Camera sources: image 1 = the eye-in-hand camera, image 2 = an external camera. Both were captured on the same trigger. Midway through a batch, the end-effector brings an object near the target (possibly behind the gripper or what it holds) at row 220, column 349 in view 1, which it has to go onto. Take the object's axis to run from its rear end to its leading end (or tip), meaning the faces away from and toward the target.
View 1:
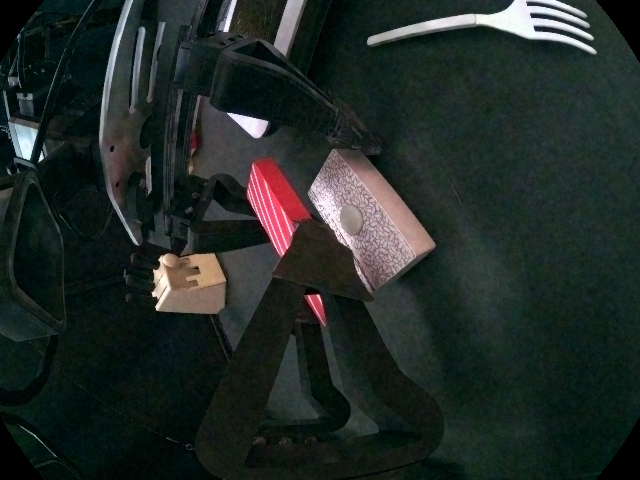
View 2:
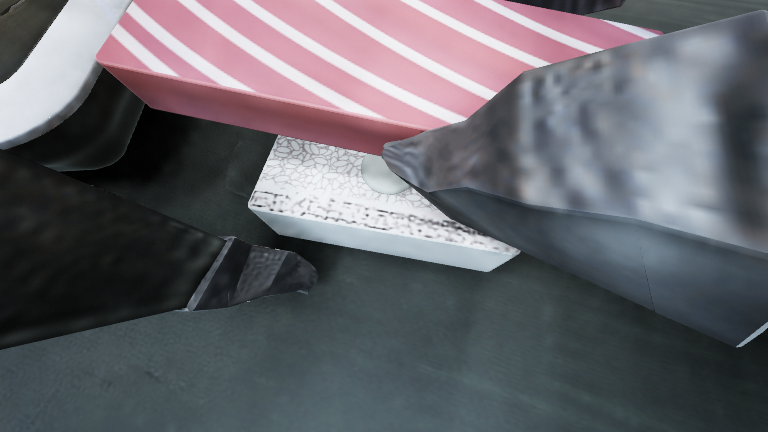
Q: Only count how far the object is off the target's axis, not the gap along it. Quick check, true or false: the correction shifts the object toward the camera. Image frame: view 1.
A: True
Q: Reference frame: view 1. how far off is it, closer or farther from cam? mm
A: farther, 2 mm
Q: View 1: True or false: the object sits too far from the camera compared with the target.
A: True
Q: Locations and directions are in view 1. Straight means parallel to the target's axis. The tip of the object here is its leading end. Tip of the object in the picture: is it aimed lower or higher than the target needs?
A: higher
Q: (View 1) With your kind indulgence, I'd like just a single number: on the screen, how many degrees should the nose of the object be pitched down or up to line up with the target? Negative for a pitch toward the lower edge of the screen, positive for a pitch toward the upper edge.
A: -7°
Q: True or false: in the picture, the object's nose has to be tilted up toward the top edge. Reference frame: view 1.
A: False
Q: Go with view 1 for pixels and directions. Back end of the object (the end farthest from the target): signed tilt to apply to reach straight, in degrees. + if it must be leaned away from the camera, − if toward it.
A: -4°
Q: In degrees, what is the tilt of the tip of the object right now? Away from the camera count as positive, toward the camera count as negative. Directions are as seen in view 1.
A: -4°
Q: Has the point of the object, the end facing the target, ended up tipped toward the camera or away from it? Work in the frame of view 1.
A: Toward the camera
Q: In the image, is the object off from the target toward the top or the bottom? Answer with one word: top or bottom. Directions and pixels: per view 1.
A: bottom
